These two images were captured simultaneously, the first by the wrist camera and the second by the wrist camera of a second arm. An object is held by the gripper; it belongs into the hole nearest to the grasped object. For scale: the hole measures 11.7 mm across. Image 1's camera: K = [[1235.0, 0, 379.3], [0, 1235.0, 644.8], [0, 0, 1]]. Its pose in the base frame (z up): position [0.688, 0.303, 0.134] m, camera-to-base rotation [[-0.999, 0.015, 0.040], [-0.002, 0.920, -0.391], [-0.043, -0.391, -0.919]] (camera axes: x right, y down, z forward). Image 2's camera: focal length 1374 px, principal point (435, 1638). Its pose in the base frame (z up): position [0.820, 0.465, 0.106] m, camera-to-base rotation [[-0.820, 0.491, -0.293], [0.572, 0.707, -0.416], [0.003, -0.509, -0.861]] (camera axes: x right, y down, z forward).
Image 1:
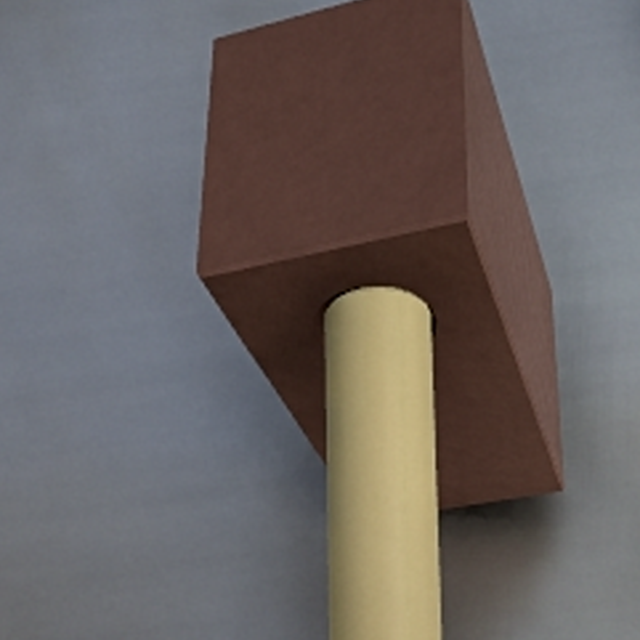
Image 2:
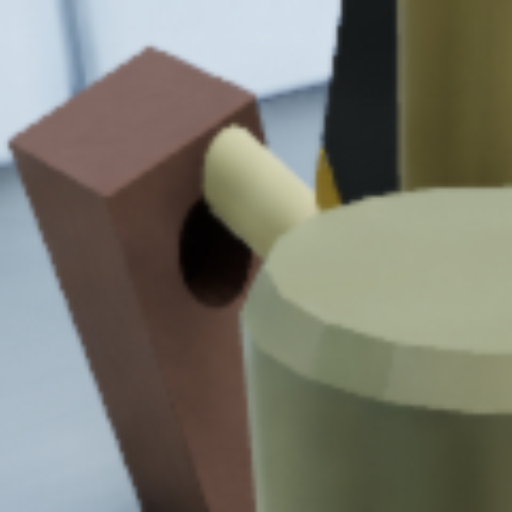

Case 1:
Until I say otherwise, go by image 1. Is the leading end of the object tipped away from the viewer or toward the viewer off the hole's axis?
toward

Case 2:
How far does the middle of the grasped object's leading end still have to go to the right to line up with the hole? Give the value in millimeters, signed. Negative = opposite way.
0

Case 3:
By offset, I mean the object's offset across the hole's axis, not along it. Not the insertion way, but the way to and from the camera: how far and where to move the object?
9 mm farther from the camera

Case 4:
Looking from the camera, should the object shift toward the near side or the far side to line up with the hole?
Far side

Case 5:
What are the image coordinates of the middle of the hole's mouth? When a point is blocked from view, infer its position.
(375, 326)

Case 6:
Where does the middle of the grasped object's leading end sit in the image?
(377, 310)

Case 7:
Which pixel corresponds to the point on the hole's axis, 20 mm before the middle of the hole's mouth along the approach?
(374, 511)

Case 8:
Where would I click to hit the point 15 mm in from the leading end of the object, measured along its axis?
(381, 473)

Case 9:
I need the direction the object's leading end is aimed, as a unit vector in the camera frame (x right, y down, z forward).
[-0.02, -0.97, 0.23]

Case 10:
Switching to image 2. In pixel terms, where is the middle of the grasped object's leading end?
(230, 172)

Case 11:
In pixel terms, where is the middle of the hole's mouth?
(215, 252)

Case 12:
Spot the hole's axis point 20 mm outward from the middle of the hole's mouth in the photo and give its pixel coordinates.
(290, 295)

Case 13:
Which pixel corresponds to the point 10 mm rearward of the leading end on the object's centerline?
(270, 210)

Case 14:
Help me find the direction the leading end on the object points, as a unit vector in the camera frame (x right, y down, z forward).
[-0.58, -0.77, 0.26]

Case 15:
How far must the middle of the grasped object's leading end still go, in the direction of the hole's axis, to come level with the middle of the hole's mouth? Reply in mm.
5 mm

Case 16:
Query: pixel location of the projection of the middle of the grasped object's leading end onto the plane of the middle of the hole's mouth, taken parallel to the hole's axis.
(210, 162)

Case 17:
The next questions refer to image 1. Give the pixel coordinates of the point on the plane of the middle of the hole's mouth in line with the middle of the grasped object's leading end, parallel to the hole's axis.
(377, 264)

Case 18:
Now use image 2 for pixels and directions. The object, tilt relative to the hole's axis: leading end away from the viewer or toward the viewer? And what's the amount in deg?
5° toward
